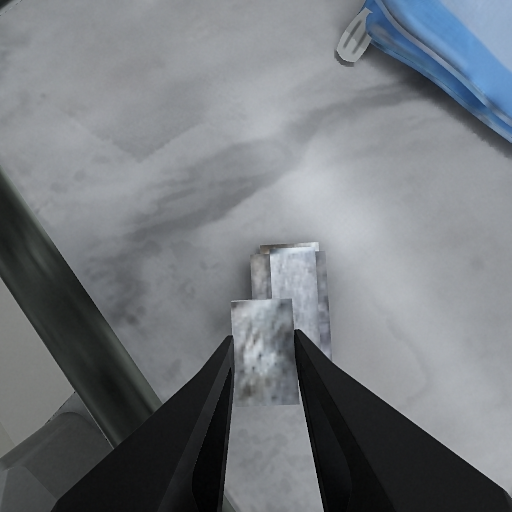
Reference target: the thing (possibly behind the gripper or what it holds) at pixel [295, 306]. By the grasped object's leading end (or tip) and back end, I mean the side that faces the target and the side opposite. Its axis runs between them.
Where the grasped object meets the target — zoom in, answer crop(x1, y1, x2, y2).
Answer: crop(90, 150, 390, 450)
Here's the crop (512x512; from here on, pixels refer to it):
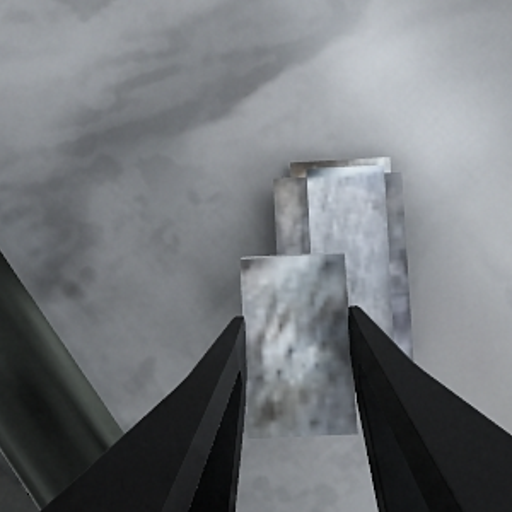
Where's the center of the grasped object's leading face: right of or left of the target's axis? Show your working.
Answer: Leading end at [297, 338], target at [350, 267]
Gap along the axis ≈ 18.1 mm
Pushed straight on, it lands at [296, 318]
Its miss has a component of 67.1 px left
Scale that way ≈ 2.74 px/mm
Offset = 67.1 / 2.74 = 24.5 mm
Answer: Left
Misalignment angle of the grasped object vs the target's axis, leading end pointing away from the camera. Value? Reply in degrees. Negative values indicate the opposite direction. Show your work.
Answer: If it were straight, the grasped object would be seen about 22° from end-on
It's seen about 18° from end-on
Its back end leans 22 - 18 = 4° closer to the camera, so its leading end points farther from the camera
Answer: +4
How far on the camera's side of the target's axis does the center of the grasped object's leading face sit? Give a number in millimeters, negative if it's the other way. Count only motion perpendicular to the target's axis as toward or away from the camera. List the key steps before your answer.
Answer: Leading end at [297, 338], target at [350, 267]
Gap along the axis ≈ 18.1 mm
Pushed straight on, it lands at [296, 318]
Its miss has a component of 32.2 px farther from the camera
Scale that way ≈ 2.78 px/mm
Offset = 32.2 / 2.78 = 11.6 mm
Answer: -11.6
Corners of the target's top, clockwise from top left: [305, 168], [384, 164], [396, 370], [316, 372]
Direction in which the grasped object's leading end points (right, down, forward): [0.03, 0.09, 1.00]
